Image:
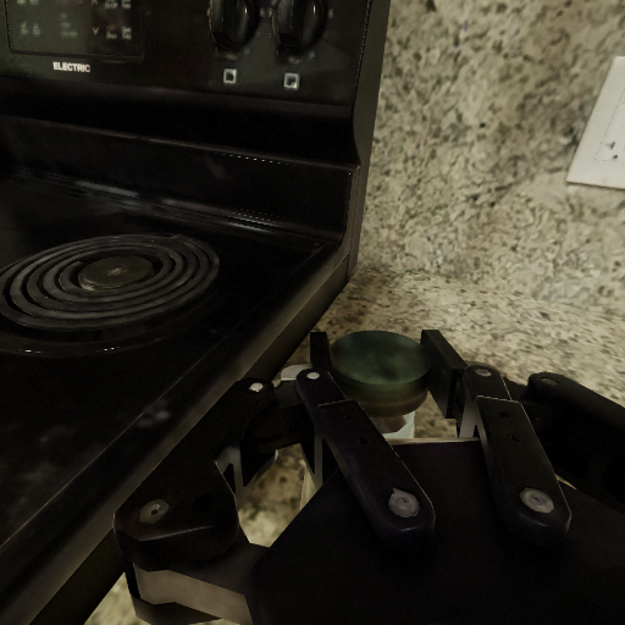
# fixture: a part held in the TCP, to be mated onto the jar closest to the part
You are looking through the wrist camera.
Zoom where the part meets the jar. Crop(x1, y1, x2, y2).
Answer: crop(320, 320, 480, 480)
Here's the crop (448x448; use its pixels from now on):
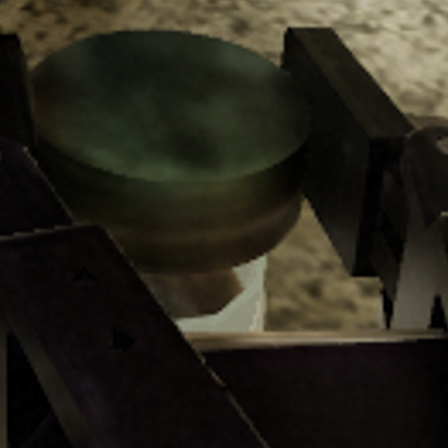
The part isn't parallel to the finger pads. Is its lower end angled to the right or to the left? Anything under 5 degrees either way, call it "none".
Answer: none
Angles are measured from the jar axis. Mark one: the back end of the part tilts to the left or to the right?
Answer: left
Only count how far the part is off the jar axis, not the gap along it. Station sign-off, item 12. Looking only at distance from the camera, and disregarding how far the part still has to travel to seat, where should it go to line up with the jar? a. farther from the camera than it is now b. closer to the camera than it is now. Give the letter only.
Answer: b
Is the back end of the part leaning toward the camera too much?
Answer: No
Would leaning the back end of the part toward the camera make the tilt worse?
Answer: No
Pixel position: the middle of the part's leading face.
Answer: [156, 180]
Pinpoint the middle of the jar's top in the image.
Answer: [145, 229]
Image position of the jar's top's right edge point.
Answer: [268, 259]
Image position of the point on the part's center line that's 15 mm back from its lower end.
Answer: [162, 98]
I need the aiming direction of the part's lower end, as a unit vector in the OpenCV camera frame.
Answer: [0.01, 0.91, 0.41]
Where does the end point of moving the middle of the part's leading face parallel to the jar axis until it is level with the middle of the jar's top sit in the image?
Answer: [148, 220]
